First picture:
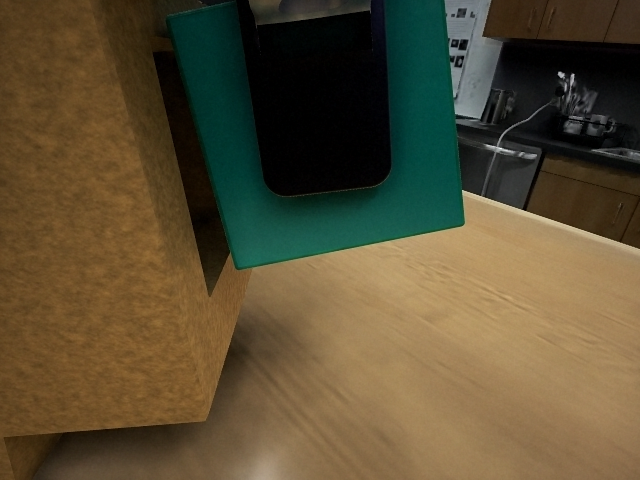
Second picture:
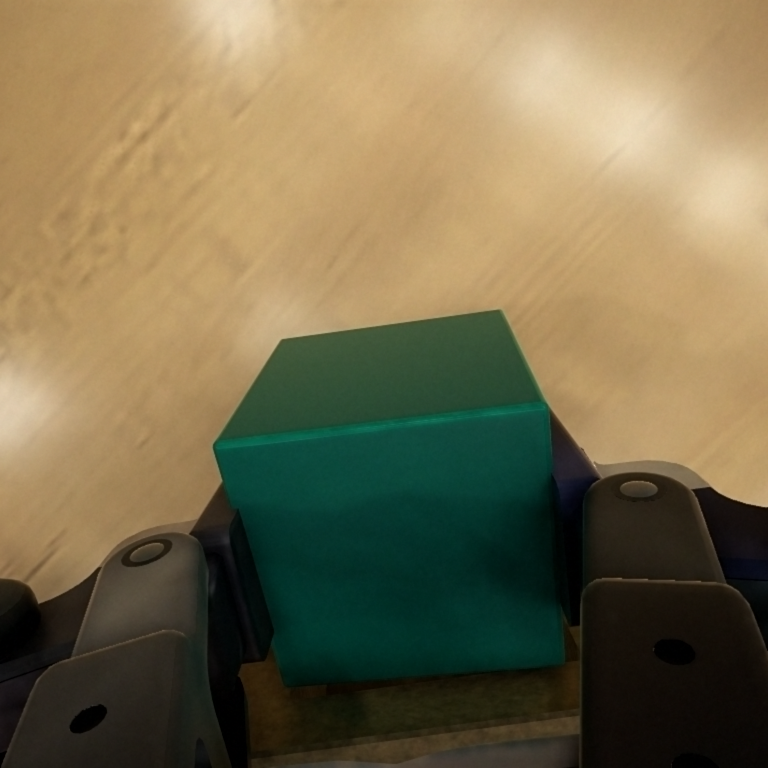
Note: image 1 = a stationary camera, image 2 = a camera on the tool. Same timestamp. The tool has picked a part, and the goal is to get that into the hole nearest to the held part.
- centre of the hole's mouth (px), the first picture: x=213, y=156
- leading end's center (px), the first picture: x=226, y=145
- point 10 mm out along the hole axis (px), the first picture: x=256, y=152
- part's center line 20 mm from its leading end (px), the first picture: x=313, y=127
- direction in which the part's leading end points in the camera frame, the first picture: [-0.98, 0.19, 0.04]
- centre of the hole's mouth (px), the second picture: x=422, y=590
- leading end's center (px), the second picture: x=420, y=581
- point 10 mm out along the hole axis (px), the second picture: x=416, y=545
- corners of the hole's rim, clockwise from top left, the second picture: x=312, y=542, x=513, y=515, x=584, y=661, x=289, y=700
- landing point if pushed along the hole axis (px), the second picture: x=422, y=597
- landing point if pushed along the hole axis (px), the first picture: x=211, y=146

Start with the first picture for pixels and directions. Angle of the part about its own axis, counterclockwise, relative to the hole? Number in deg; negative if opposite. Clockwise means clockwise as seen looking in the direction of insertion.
-6

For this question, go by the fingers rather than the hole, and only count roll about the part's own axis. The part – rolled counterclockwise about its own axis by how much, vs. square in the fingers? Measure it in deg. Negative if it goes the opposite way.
-2

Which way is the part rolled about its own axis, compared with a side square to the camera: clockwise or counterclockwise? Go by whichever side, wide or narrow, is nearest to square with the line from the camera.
counterclockwise

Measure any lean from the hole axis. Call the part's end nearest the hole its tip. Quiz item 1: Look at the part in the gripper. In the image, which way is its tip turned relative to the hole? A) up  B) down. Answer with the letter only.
B

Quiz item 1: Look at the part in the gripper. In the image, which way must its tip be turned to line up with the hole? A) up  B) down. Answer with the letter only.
A

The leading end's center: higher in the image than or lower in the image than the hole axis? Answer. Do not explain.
higher

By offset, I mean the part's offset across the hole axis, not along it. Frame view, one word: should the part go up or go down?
down

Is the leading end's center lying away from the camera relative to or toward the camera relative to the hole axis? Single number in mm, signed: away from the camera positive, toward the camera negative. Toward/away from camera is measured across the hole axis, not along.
-0.2

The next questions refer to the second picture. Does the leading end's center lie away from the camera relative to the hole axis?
no

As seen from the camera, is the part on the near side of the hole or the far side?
near
